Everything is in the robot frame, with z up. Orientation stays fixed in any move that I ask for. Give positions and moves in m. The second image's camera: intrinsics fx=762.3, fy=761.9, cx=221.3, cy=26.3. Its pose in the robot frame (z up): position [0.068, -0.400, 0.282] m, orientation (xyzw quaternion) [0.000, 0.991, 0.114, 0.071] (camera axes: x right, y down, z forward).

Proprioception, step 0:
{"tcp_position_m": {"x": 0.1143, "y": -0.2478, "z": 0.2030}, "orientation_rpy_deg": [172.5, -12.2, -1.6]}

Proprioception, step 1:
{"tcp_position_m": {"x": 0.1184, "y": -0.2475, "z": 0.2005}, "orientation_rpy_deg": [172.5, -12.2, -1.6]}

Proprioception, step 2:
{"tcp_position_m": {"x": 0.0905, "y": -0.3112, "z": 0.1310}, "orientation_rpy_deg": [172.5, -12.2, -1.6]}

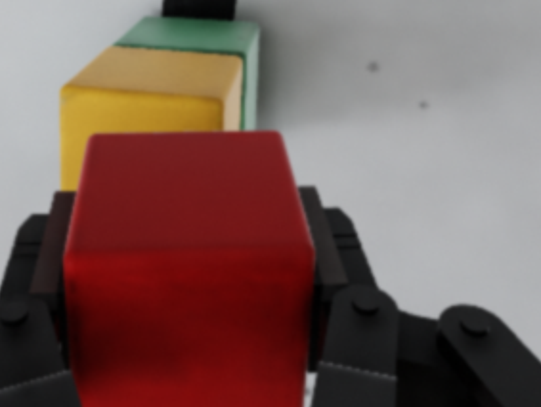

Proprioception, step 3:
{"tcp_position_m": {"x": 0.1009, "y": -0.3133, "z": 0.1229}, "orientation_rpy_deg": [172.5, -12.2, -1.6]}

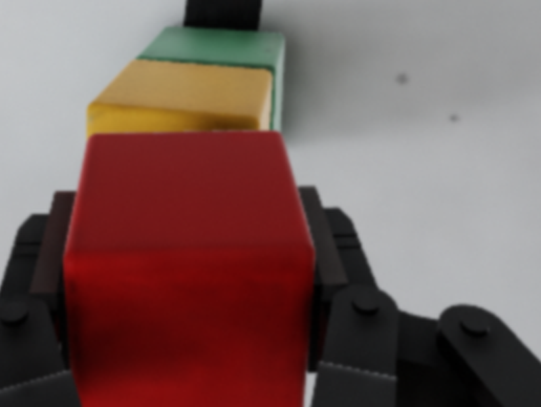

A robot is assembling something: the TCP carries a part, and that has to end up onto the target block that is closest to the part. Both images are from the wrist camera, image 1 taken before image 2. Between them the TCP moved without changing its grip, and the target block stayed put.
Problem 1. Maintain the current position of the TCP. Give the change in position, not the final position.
{"x": 0.0000, "y": 0.0000, "z": 0.0000}

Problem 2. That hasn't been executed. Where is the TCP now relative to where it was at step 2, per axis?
{"x": 0.0104, "y": -0.0021, "z": -0.0081}
